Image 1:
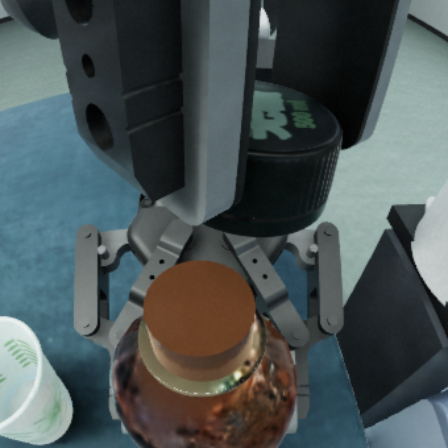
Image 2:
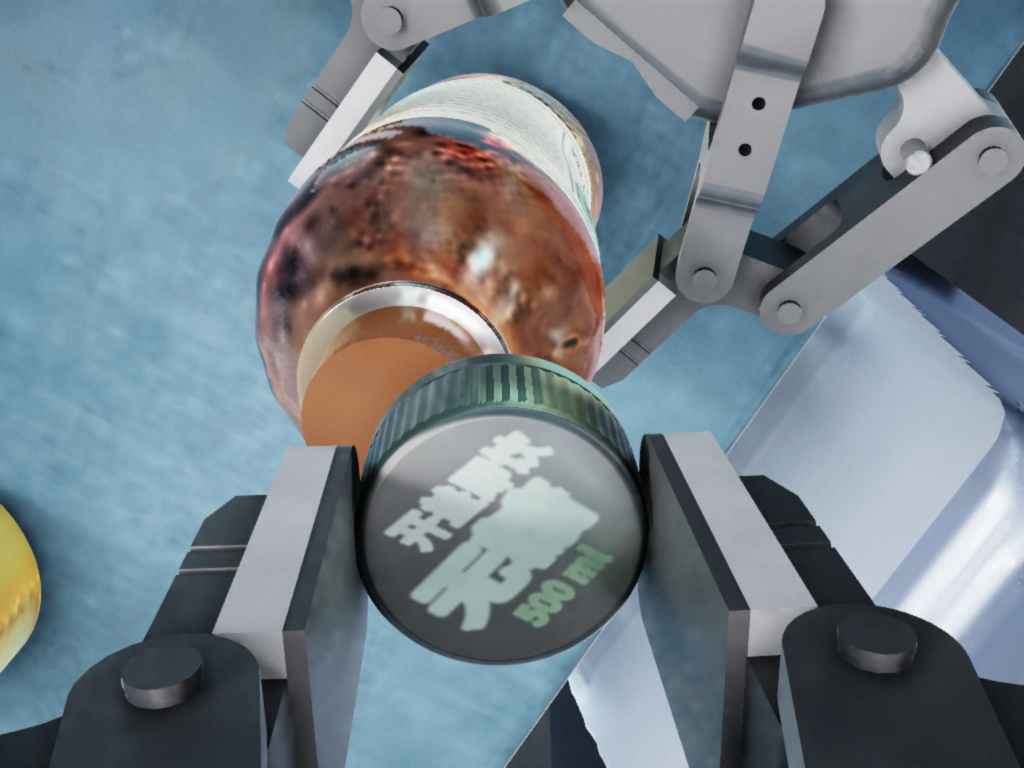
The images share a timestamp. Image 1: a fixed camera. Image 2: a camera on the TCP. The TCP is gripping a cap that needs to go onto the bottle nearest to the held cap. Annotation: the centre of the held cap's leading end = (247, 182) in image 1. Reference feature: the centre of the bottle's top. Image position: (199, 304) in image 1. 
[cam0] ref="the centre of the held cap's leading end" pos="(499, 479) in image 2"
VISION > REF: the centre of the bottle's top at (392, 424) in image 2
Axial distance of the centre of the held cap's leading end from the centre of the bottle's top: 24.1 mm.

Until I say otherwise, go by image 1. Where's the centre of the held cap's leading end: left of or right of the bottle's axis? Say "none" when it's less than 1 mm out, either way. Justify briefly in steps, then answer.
Leading end at (247, 182), bottle at (199, 304)
Gap along the axis ≈ 24.1 mm
Pushed straight on, it lands at (239, 260)
Its miss has a component of 38.1 px right
Scale that way ≈ 4.34 px/mm
Offset = 38.1 / 4.34 = 8.8 mm
Answer: right
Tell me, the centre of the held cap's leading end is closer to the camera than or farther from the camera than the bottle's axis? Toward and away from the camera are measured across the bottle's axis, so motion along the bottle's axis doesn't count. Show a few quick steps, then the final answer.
Image 1: leading end at (247, 182), bottle at (199, 304)
Image 2: leading end at (499, 479), bottle at (392, 424)
Let g be the gap along the axis, d the offset away from image 1's camera, and s the offset to the right in image 1
s ≈ 8.8 mm
In image 1 it looks 23.0 mm out along the axis: 0.53 g + 0.84 d - 0.08 s = 23.0
In image 2 it looks 2.6 mm out along the axis: 0.41 g - 0.82 d + 0.4 s = 2.6
Solving: g = 24.0 mm, d = 13.1 mm
Answer: farther
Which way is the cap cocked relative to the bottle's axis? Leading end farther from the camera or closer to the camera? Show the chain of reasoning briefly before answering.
If it were straight, the cap would be seen about 51° from end-on
It's seen about 54° from end-on
Its rear end leans 54 - 51 = 3° farther from the camera, so its leading end points closer to the camera
Answer: closer
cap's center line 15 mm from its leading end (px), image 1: (256, 113)
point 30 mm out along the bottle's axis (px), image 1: (196, 203)
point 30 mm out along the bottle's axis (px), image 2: (360, 530)
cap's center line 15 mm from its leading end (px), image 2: (505, 542)
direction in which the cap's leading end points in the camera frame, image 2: [-0.05, -0.34, 0.94]
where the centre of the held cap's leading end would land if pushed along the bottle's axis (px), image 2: (503, 401)
